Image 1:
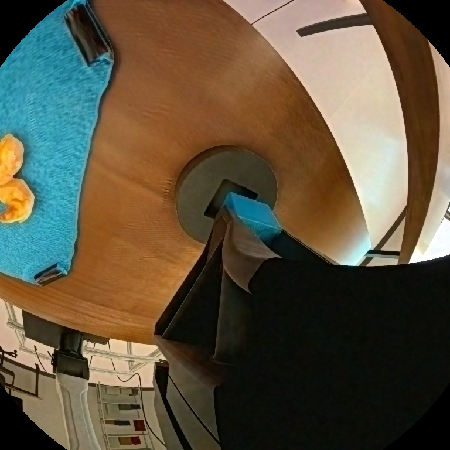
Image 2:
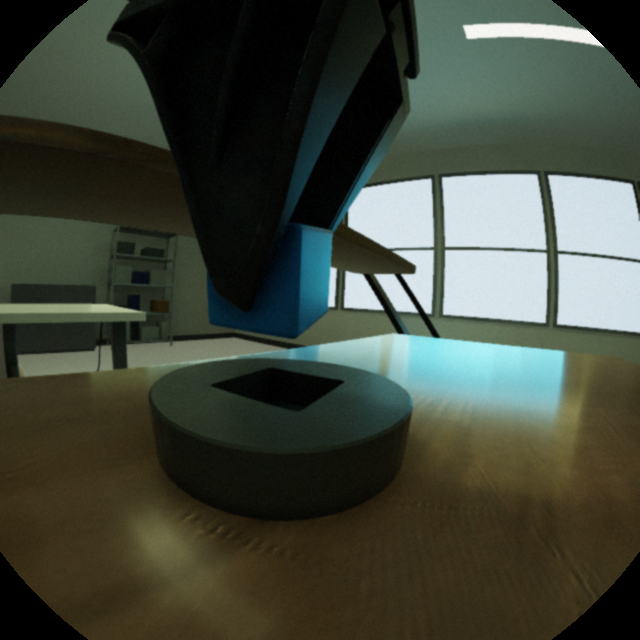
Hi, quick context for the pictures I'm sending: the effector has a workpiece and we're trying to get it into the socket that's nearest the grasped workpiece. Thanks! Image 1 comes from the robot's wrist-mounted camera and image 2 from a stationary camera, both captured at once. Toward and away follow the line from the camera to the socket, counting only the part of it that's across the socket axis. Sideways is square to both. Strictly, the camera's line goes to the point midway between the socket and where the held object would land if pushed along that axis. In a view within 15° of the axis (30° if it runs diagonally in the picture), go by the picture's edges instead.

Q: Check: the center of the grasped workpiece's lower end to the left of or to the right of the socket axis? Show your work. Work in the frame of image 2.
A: Leading end at (272, 318), socket at (281, 384)
Gap along the axis ≈ 21.7 mm
Pushed straight in, it lands at (270, 385)
Its miss has a component of 10.7 px to the left
Scale that way ≈ 3.03 px/mm
Offset = 10.7 / 3.03 = 3.5 mm
Final answer: left
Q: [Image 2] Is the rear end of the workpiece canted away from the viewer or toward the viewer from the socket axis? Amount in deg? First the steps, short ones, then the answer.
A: If it were straight, the workpiece would be seen about 86° from end-on
It's seen about 73° from end-on
Its rear end leans 86 - 73 = 13° toward the viewer, so its leading end points away from the viewer
Final answer: 13° toward
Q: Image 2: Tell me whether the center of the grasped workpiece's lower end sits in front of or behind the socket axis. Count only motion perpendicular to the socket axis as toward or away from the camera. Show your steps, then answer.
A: Image 2: leading end at (272, 318), socket at (281, 384)
Image 1: leading end at (240, 215), socket at (231, 204)
Let g be the gap along the axis, d the offset away from image 2's camera, and s the offset to the right in image 2
s ≈ -3.5 mm
In image 2 it looks 20.3 mm out along the axis: 0.96 g + 0.3 d + 0.01 s = 20.3
In image 1 it looks 0.4 mm across the axis (right is positive): 0.88 d - 0.48 s = 0.4
Solving: g = 21.6 mm, d = -1.5 mm
Final answer: in front
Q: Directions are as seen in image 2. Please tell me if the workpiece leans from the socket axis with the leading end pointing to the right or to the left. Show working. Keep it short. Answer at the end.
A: Leading end at (272, 318)
10 mm back along its center line: (272, 287)
If it were straight, that would be at (274, 287)
The difference has a component of 1.3 px to the left
At about 3.22 px/mm, that's 1.3 / 3.22 = 0.4 mm
Its rear end leans asin(0.4 / 10) = 2° that way, so its leading end points to the right
Final answer: right
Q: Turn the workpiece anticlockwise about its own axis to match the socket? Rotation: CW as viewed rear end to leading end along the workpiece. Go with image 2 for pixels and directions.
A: no
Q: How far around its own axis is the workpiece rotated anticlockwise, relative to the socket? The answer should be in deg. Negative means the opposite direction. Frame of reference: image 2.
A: 8
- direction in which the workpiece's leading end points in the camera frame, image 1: [-0.10, -0.57, 0.82]
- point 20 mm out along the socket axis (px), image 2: (283, 324)
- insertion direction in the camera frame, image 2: [-0.06, 1.00, 0.06]
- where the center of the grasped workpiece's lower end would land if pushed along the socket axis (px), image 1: (229, 200)
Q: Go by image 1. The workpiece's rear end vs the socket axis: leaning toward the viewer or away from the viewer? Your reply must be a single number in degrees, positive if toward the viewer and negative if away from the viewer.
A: 8
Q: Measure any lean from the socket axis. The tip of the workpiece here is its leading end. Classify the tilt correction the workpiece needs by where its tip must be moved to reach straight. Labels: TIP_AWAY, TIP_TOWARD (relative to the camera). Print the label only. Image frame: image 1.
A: TIP_TOWARD
